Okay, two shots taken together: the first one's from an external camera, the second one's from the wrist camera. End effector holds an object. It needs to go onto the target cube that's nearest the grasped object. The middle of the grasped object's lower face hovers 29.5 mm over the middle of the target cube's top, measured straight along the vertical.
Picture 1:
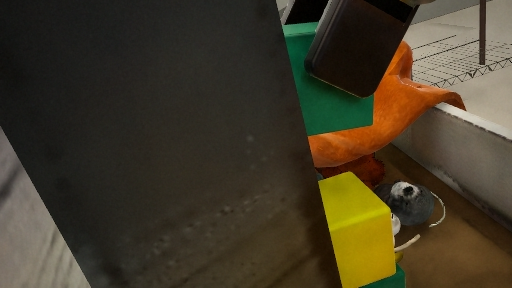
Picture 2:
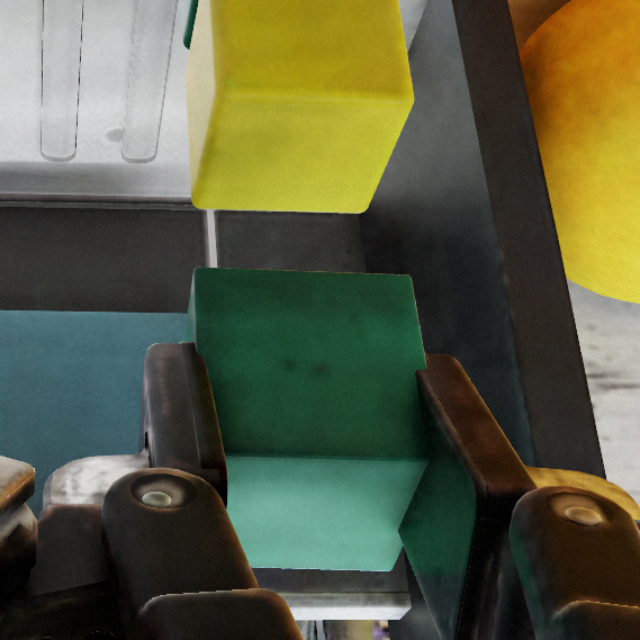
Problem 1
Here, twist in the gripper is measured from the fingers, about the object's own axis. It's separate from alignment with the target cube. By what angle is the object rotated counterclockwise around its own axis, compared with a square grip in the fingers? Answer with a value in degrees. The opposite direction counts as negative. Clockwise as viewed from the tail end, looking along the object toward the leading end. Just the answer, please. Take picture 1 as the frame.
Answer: 0
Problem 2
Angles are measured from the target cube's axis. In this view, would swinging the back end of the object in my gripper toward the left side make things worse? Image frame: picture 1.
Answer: No
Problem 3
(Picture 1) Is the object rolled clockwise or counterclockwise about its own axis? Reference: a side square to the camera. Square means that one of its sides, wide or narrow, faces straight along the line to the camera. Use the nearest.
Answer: counterclockwise
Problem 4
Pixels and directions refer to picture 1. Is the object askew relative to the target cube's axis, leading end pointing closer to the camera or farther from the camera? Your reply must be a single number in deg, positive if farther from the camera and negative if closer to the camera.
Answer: -5
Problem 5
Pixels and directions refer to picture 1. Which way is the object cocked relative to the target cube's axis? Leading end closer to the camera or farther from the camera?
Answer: closer
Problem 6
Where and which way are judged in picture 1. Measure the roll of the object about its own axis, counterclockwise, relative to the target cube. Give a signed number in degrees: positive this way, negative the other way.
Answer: 2
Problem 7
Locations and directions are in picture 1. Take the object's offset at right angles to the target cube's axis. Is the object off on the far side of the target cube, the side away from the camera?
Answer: Yes
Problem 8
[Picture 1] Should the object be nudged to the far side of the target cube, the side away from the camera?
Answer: No
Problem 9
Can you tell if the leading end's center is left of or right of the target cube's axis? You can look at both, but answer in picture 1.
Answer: left
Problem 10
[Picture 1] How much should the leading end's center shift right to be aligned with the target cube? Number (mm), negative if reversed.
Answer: 2.2
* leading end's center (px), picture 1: [309, 119]
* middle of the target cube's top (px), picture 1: [330, 198]
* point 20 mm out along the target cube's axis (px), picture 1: [321, 148]
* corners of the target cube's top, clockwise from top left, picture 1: [278, 192], [350, 168], [391, 206], [306, 236]
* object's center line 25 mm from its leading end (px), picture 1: [307, 41]
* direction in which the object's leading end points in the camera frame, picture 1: [0.07, 0.93, 0.36]
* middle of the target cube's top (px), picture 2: [297, 162]
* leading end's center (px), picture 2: [286, 335]
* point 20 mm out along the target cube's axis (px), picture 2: [309, 274]
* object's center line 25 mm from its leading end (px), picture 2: [300, 488]
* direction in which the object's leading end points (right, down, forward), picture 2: [0.01, -0.78, 0.62]
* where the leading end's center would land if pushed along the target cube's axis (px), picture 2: [270, 165]
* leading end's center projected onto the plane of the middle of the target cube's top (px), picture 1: [323, 194]
